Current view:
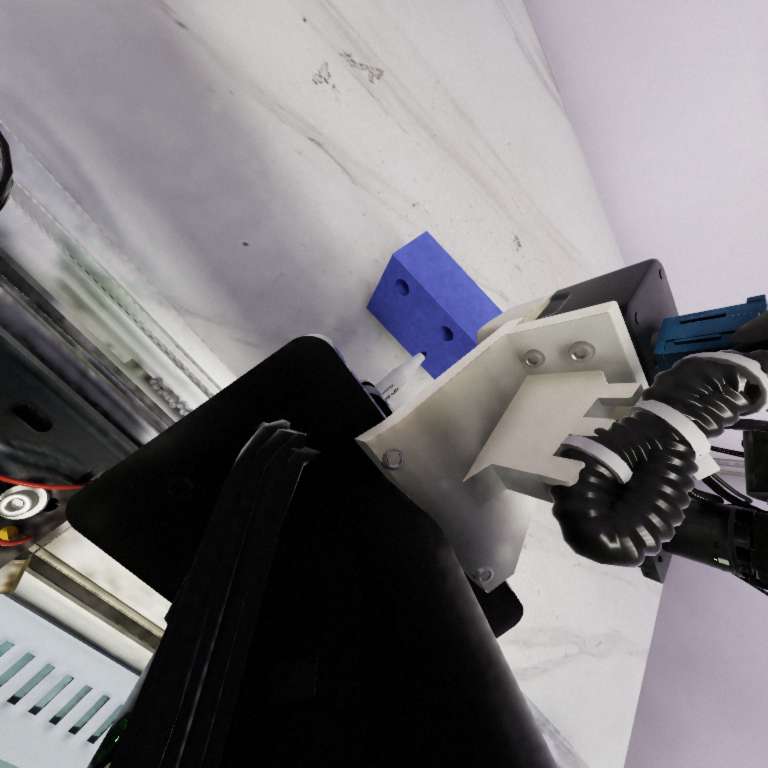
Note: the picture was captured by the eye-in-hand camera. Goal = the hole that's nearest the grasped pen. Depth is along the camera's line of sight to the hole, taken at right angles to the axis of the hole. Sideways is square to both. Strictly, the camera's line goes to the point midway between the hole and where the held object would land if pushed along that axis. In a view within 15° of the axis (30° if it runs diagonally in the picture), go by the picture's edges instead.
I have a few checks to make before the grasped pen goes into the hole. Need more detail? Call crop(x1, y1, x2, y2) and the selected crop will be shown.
crop(370, 280, 480, 390)
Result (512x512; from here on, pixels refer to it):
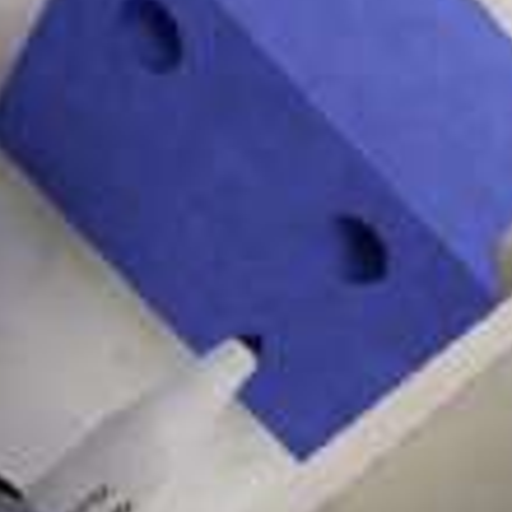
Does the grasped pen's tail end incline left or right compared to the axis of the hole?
left
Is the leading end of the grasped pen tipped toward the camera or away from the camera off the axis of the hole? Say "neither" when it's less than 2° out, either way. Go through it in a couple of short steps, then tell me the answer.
If it were straight, the grasped pen would be seen about 53° from end-on
It's seen about 60° from end-on
Its tail end leans 60 - 53 = 7° away from the camera, so its leading end points toward the camera
Answer: toward
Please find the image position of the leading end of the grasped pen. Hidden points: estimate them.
(263, 334)
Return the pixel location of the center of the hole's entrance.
(350, 249)
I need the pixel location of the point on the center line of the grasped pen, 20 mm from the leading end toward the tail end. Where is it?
(171, 416)
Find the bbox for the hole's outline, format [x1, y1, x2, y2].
[315, 213, 387, 284]
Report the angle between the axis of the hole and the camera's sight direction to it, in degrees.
48°
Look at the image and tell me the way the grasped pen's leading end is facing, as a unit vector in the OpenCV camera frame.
[0.71, -0.63, 0.32]
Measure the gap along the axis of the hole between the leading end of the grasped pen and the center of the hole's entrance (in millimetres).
21.4 mm
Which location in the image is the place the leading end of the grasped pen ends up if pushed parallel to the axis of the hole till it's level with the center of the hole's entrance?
(342, 254)
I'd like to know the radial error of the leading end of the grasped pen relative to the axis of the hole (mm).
2.1 mm
